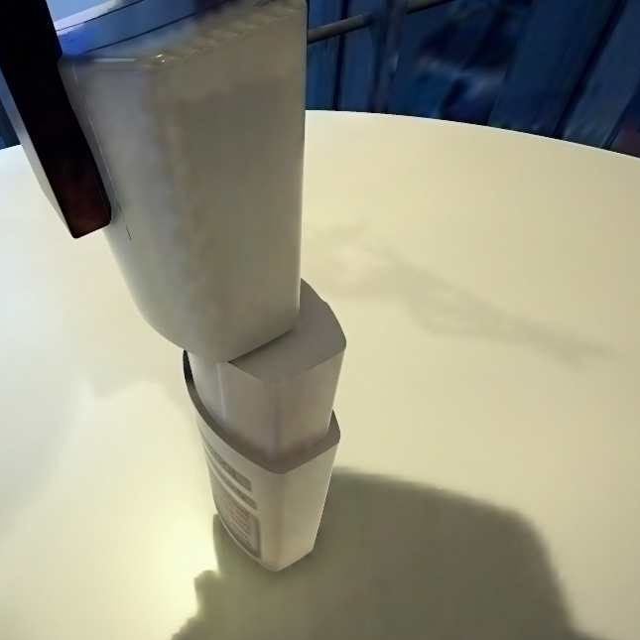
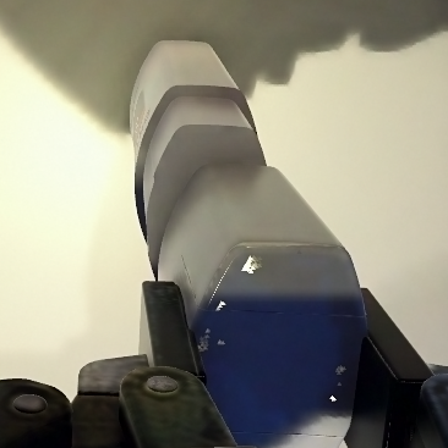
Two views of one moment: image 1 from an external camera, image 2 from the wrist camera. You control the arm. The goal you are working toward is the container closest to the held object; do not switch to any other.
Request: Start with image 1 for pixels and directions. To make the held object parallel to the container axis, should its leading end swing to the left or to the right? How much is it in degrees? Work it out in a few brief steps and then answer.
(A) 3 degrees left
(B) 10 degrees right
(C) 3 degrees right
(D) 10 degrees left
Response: Leading end at x=201, y=280
30 mm back along its center line: x=168, y=129
If it were straight, that would be at x=177, y=125
The difference has a component of 9.1 px to the left
At about 6.42 px/mm, that's 9.1 / 6.42 = 1.4 mm
Its tail end leans asin(1.4 / 30) = 3° that way, so its leading end points to the right
Answer: A
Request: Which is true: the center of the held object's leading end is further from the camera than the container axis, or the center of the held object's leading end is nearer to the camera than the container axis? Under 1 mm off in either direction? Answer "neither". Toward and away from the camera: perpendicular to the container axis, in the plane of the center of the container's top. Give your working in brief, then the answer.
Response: Image 1: leading end at x=201, y=280, container at x=248, y=303
Image 2: leading end at x=228, y=267, container at x=207, y=218
Let g be the gap along the axis, d the offset away from image 1's camera, and s the offset to the right in image 1
s ≈ -9.0 mm
In image 1 it looks 5.4 mm out along the axis: 0.76 g + 0.65 d + 0.05 s = 5.4
In image 2 it looks 1.5 mm across the axis (right is positive): -0.72 d - 0.7 s = 1.5
Solving: g = 2.0 mm, d = 6.7 mm
Answer: further
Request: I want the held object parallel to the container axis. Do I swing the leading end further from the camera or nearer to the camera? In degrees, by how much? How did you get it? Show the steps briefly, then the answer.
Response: If it were straight, the held object would be seen about 53° from end-on
It's seen about 52° from end-on
Its tail end leans 53 - 52 = 1° nearer to the camera, so its leading end points further from the camera
Answer: nearer, 1 degree
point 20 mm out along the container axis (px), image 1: x=243, y=209
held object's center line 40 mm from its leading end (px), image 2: x=269, y=362
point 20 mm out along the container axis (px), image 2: x=217, y=254
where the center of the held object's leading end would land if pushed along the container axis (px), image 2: x=227, y=264
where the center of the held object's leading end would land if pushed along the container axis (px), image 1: x=202, y=287
